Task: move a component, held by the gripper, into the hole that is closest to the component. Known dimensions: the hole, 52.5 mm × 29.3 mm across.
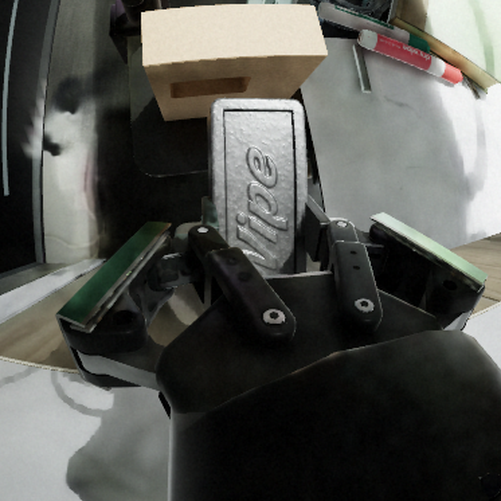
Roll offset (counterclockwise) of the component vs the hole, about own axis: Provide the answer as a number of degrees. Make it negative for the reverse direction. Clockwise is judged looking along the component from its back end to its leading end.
1.0
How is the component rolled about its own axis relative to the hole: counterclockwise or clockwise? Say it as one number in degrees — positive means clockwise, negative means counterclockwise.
-1.0
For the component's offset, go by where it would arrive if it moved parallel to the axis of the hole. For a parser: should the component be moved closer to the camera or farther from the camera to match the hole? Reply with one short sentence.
It should be moved farther from the camera.
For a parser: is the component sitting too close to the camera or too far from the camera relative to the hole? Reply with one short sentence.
It is too close to the camera.
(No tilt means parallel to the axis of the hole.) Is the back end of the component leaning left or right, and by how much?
Left, 5.2°
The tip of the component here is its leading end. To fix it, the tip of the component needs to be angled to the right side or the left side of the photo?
It needs to be angled to the left side.
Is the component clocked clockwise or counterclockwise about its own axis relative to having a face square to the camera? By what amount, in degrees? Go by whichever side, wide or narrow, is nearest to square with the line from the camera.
10.2 degrees clockwise
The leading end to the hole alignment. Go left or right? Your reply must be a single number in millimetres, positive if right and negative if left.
-25
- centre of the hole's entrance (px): x=209, y=87
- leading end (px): x=253, y=102
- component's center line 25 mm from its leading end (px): x=254, y=146
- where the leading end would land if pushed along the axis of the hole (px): x=247, y=68
